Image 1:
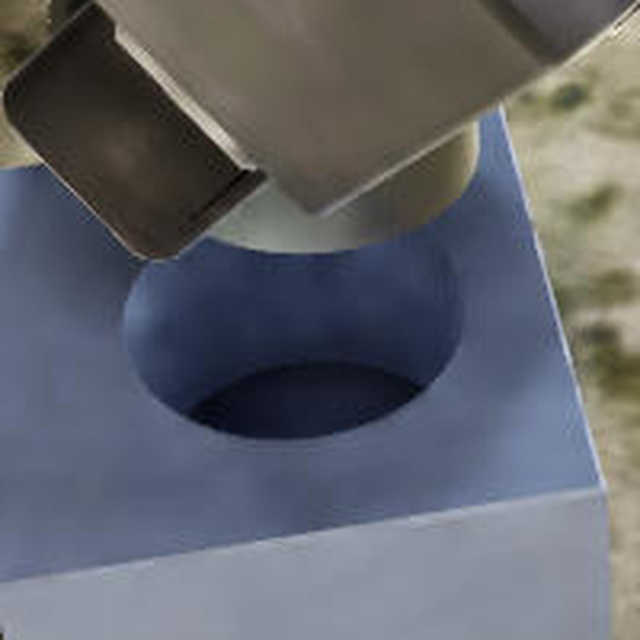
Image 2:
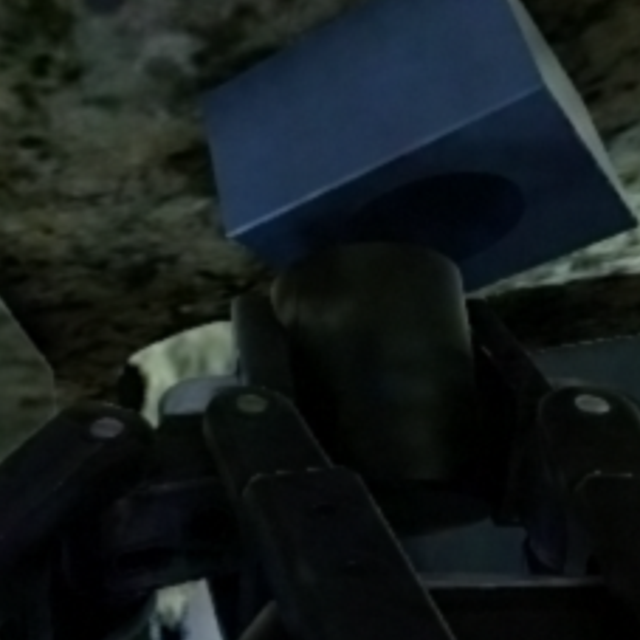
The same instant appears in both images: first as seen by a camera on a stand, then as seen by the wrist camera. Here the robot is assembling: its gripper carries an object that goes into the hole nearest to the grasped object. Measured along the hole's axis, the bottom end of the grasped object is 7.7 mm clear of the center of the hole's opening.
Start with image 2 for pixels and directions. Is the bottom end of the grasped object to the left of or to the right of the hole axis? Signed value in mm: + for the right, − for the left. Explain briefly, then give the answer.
Leading end at (364, 287), hole at (430, 227)
Gap along the axis ≈ 7.7 mm
Pushed straight in, it lands at (354, 248)
Its miss has a component of 79.5 px to the left
Scale that way ≈ 6.06 px/mm
Offset = 79.5 / 6.06 = 13.1 mm
Final answer: -13.1

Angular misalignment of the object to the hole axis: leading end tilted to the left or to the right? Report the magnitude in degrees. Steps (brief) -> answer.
Leading end at (364, 287)
30 mm back along its center line: (383, 466)
If it were straight, that would be at (411, 462)
The difference has a component of 27.2 px to the left
At about 6.77 px/mm, that's 27.2 / 6.77 = 4.0 mm
Its back end leans asin(4.0 / 30) = 8° that way, so its leading end points to the right
Final answer: Right, 8°
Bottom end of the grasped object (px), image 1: (310, 153)
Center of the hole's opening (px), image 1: (294, 313)
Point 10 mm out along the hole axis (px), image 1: (285, 234)
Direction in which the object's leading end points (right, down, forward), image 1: [0.02, 0.77, 0.64]
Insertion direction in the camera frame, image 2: [-0.12, -0.83, 0.54]
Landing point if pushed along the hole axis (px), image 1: (317, 214)
